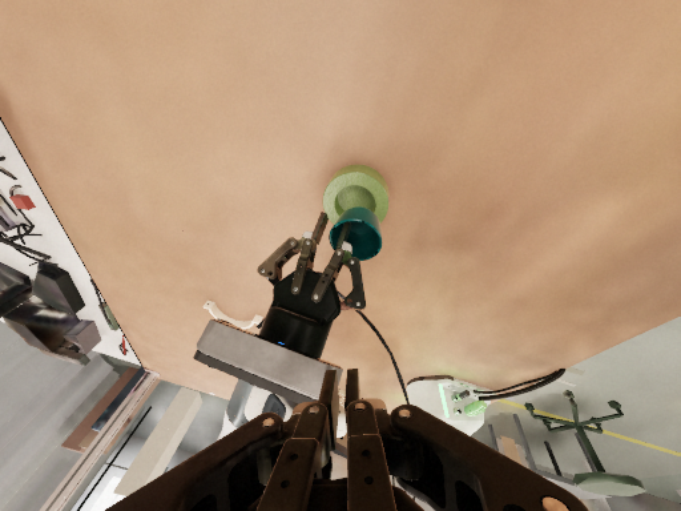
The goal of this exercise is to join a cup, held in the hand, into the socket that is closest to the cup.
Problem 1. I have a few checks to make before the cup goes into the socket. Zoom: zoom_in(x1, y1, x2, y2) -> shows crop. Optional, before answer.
zoom_in(320, 140, 460, 280)
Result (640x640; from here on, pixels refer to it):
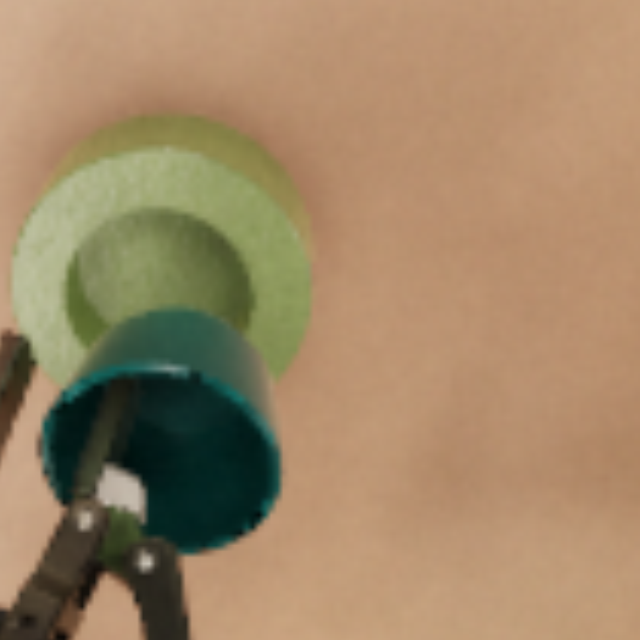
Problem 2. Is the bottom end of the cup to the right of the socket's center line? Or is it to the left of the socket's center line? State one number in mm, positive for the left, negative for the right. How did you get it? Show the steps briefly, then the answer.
Leading end at (182, 371), socket at (157, 300)
Gap along the axis ≈ 34.1 mm
Pushed straight in, it lands at (193, 317)
Its miss has a component of 39.2 px to the right
Scale that way ≈ 3.17 px/mm
Offset = 39.2 / 3.17 = 12.4 mm
=> -12.4
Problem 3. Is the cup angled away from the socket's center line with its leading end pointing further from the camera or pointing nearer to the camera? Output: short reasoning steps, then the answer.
Leading end at (182, 371)
30 mm back along its center line: (166, 434)
If it were straight, that would be at (170, 427)
The difference has a component of 7.3 px further from the camera
At about 3.07 px/mm, that's 7.3 / 3.07 = 2.4 mm
Its back end leans asin(2.4 / 30) = 5° that way, so its leading end points nearer to the camera
=> Nearer
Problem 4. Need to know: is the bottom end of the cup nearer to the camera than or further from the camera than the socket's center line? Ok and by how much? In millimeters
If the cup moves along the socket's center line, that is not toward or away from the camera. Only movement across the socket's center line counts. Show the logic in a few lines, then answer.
Leading end at (182, 371), socket at (157, 300)
Gap along the axis ≈ 34.1 mm
Pushed straight in, it lands at (193, 317)
Its miss has a component of 8.0 px further from the camera
Scale that way ≈ 2.87 px/mm
Offset = 8.0 / 2.87 = 2.8 mm
=> Further, 2.8 mm
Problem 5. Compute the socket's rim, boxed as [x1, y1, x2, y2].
[64, 208, 253, 383]
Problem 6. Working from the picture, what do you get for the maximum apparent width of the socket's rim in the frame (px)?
191 px
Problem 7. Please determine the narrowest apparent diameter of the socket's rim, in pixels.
173 px
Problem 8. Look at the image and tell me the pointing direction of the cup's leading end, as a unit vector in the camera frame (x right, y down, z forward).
[0.20, -0.67, 0.71]
